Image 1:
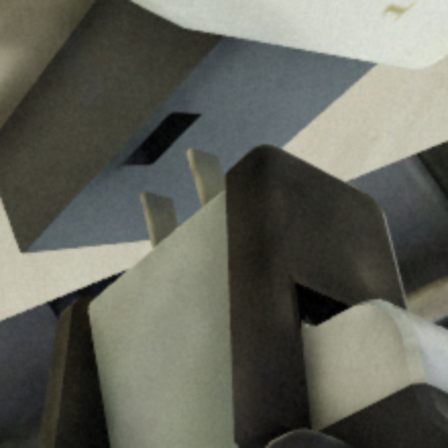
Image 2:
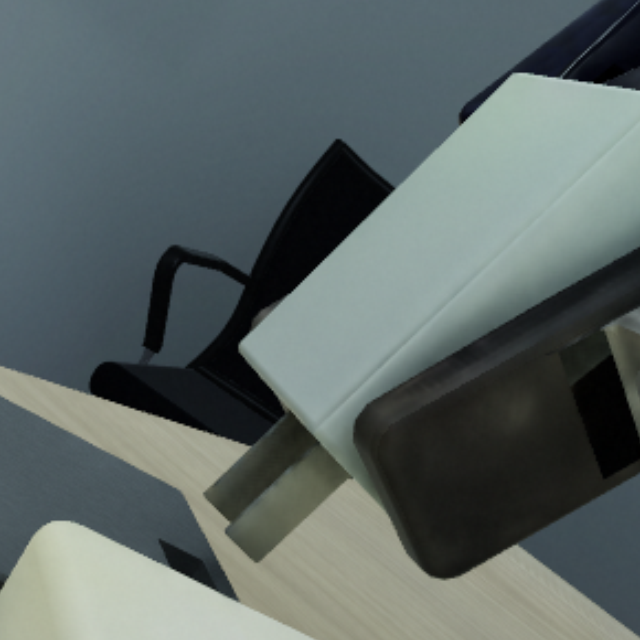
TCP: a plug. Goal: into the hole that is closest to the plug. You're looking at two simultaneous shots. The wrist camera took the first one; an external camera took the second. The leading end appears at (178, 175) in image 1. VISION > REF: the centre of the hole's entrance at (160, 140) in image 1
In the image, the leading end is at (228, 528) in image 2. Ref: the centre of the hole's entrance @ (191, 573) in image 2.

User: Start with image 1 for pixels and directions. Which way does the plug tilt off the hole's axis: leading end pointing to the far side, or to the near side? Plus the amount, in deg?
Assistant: 11° to the far side
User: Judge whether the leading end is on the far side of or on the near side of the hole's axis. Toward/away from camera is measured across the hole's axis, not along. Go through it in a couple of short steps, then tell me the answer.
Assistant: Image 1: leading end at (178, 175), hole at (160, 140)
Image 2: leading end at (228, 528), hole at (191, 573)
Let g be the gap along the axis, d the offset away from image 1's camera, and s the offset to the right in image 1
s ≈ 0.0 mm
In image 1 it looks 6.4 mm out along the axis: 0.9 g + 0.44 d = 6.4
In image 2 it looks 0.9 mm across the axis (right is positive): -0.96 d - 0.26 s = 0.9
Solving: g = 7.6 mm, d = -0.9 mm
Answer: Near side
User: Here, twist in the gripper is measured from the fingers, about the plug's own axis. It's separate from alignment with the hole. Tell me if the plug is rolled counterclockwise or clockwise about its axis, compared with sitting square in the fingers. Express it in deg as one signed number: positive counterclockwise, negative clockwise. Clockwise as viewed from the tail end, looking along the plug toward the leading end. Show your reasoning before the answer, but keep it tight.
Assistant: Across its leading end, its midline runs from (153, 197) to (205, 150)
Square in the fingers, that would run from (154, 198) to (204, 150)
So it's rolled about 1° clockwise
Answer: -1
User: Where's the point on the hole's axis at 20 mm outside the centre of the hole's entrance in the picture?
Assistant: (211, 242)
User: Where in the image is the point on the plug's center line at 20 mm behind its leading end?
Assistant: (207, 284)
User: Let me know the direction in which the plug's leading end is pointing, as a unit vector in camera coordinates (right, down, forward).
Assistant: [-0.20, -0.76, 0.61]
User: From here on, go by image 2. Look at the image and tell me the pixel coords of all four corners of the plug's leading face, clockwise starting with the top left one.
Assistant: (200, 493), (232, 523), (257, 566), (224, 534)
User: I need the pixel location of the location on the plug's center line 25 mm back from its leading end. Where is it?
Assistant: (376, 388)
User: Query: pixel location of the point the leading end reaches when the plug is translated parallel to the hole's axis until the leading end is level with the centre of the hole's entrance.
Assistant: (196, 577)
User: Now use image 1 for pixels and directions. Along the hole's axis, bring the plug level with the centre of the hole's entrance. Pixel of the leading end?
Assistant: (160, 138)
